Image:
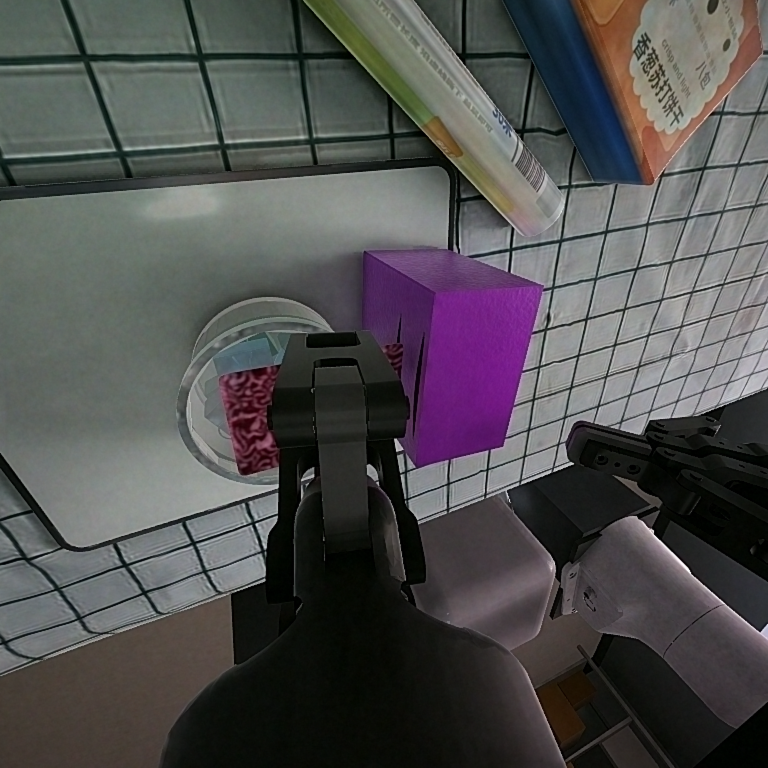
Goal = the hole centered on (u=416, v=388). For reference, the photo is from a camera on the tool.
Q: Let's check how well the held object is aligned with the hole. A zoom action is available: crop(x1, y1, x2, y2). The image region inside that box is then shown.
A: crop(160, 230, 490, 560)
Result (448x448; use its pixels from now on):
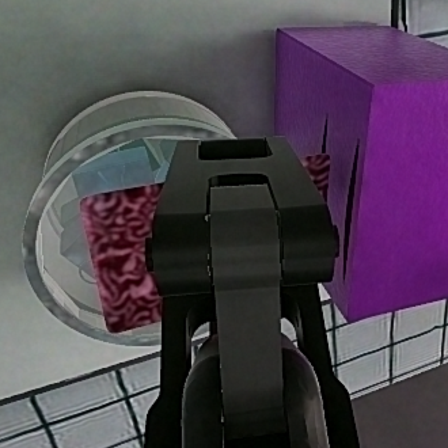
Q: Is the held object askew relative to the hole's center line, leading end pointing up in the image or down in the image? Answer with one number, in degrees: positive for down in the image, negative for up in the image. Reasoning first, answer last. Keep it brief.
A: Leading end at (326, 217)
50 mm back along its center line: (202, 244)
If it were straight, that would be at (200, 237)
The difference has a component of 7.8 px down in the image
At about 2.78 px/mm, that's 7.8 / 2.78 = 2.8 mm
Its tail end leans asin(2.8 / 50) = 3° that way, so its leading end points up in the image
Final answer: -3
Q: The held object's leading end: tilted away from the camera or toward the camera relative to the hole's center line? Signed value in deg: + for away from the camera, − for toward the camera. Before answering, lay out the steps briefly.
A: If it were straight, the held object would be seen about 68° from end-on
It's seen about 66° from end-on
Its tail end leans 68 - 66 = 2° toward the camera, so its leading end points away from the camera
Final answer: 2
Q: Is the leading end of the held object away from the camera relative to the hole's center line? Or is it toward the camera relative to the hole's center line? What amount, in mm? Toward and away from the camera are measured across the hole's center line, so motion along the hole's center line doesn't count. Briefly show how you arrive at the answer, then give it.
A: Leading end at (326, 217), hole at (348, 215)
Gap along the axis ≈ 5.0 mm
Pushed straight in, it lands at (338, 215)
Its miss has a component of 10.4 px away from the camera
Scale that way ≈ 1.06 px/mm
Offset = 10.4 / 1.06 = 9.8 mm
Final answer: 9.8 mm away
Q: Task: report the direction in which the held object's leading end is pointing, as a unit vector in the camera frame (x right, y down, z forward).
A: [0.91, -0.19, 0.38]
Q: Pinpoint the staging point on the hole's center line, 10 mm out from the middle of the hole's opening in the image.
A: (324, 219)
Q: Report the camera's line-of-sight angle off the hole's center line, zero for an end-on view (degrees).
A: 65
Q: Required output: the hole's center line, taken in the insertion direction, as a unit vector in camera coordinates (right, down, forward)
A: [0.93, -0.14, 0.34]
